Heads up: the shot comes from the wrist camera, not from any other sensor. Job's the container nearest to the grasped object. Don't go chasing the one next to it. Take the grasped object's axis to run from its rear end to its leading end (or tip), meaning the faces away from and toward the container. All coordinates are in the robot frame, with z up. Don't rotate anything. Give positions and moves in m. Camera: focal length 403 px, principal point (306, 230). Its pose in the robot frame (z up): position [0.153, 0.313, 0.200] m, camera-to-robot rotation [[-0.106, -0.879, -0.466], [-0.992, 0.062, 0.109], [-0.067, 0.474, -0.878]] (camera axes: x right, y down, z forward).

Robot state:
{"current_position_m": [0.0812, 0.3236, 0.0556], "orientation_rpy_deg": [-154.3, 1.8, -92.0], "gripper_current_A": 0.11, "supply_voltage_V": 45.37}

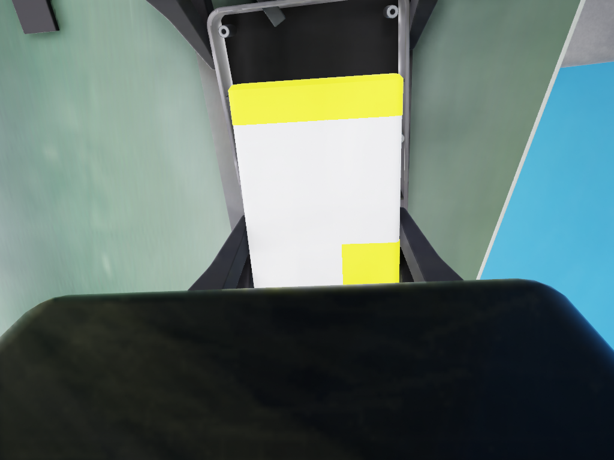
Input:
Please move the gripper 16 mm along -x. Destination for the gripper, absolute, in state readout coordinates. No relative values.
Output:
[0.0652, 0.3236, 0.0556]
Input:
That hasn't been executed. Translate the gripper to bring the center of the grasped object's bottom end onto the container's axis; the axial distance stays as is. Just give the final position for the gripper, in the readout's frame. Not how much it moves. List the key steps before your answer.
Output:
Now at [0.0812, 0.3236, 0.0556]
Move by [-0.0061, 0.0015, 0.0000]
x: 0.0812 - 0.0061 = 0.0751
y: 0.3236 + 0.0015 = 0.3251
z: 0.0556 + 0.0000 = 0.0556
So: [0.0751, 0.3251, 0.0556]
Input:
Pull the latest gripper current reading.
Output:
0.11 A
